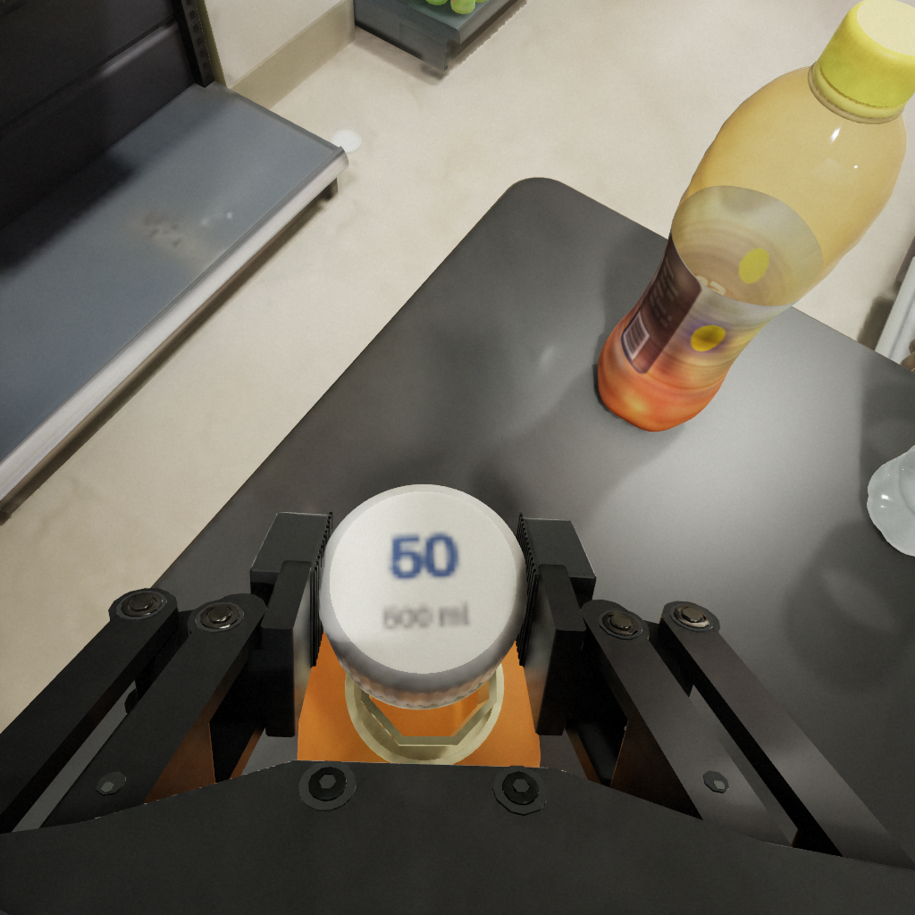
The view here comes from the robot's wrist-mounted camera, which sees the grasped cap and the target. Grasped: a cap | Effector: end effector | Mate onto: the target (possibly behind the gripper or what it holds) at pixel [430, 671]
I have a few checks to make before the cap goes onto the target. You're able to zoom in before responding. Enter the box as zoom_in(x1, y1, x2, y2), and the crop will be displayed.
zoom_in(280, 370, 700, 790)
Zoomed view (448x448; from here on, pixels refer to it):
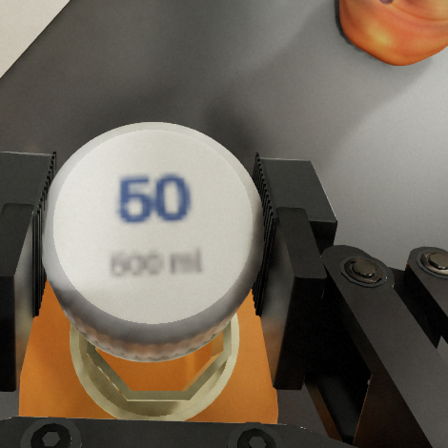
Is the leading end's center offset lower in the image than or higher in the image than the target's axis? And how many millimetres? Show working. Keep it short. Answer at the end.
Leading end at (151, 258), target at (160, 321)
Gap along the axis ≈ 10.4 mm
Pushed straight on, it lands at (148, 269)
Its miss has a component of 52.0 px toward the top of the picture
Scale that way ≈ 5.86 px/mm
Offset = 52.0 / 5.86 = 8.9 mm
Answer: higher, 8.9 mm
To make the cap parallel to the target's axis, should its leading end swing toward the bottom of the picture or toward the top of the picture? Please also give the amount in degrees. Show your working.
Leading end at (151, 258)
20 mm back along its center line: (153, 221)
If it were straight, that would be at (157, 229)
The difference has a component of 8.0 px toward the top of the picture
At about 7.13 px/mm, that's 8.0 / 7.13 = 1.1 mm
Its upper end leans asin(1.1 / 20) = 3° that way, so its leading end points toward the bottom of the picture
Answer: up, 3 deg
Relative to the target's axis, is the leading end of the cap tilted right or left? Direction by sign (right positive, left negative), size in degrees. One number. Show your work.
Leading end at (151, 258)
20 mm back along its center line: (153, 221)
If it were straight, that would be at (157, 229)
The difference has a component of 3.2 px left
At about 7.2 px/mm, that's 3.2 / 7.2 = 0.4 mm
Its upper end leans asin(0.4 / 20) = 1° that way, so its leading end points right
Answer: 1
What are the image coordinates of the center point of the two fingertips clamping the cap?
(153, 190)
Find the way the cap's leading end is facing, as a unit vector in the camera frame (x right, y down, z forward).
[-0.07, 0.46, 0.88]
